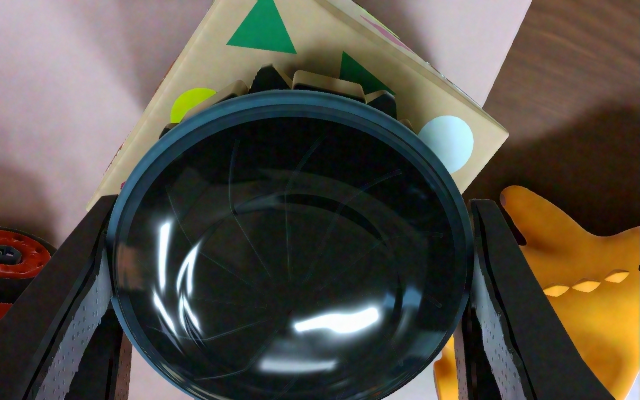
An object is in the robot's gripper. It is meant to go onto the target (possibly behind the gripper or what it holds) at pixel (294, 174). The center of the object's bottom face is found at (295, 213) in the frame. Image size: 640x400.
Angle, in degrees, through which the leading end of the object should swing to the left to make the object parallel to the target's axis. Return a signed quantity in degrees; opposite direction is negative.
1.1

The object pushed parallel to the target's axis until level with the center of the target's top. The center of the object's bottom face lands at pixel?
(295, 202)

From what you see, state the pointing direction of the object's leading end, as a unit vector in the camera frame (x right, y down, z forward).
[-0.01, -0.36, 0.93]

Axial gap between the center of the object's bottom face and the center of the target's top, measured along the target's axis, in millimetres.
5.4 mm

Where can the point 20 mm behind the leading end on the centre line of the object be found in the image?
(292, 265)

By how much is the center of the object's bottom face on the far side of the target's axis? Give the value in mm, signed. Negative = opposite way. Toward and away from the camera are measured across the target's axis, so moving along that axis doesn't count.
5.3

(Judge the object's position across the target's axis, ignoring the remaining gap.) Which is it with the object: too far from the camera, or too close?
Too far from the camera, 5.3 mm.
